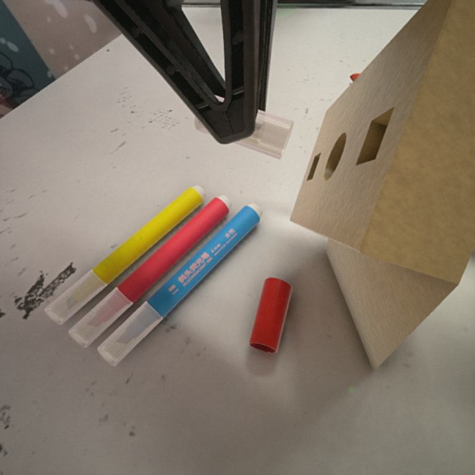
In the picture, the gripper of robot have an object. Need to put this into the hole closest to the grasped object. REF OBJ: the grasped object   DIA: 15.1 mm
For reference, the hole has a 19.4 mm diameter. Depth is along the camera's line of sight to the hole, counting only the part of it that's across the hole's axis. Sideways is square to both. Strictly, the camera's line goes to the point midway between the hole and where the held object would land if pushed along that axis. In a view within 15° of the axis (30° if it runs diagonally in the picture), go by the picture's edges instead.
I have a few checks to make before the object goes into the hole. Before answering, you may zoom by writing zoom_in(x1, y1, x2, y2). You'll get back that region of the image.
zoom_in(240, 80, 380, 220)
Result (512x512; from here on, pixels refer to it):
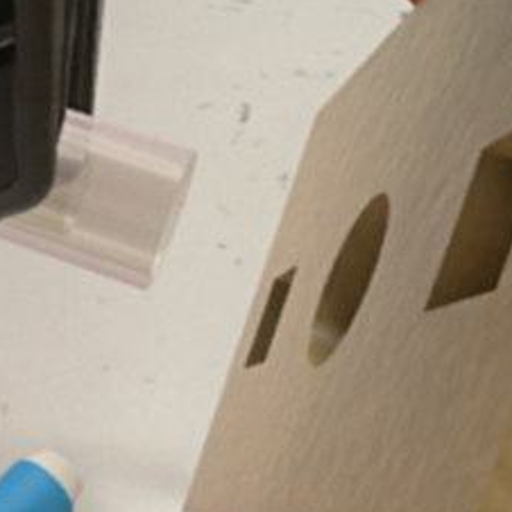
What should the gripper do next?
Swing the object's back end 9° closer to the camera, pivoting on its leading end. Move the object 2 mm farther from the camera. Then guide it straight in.
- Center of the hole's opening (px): (346, 282)
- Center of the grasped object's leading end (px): (171, 222)
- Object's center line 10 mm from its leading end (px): (84, 193)
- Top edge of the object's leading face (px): (197, 151)
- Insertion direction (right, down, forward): [0.95, 0.30, 0.02]
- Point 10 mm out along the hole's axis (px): (259, 254)
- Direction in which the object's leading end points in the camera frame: [0.92, 0.36, -0.12]
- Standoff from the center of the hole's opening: 20 mm
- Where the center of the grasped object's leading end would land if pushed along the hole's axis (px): (350, 280)
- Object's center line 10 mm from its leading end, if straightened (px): (82, 194)
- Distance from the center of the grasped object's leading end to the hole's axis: 2 mm
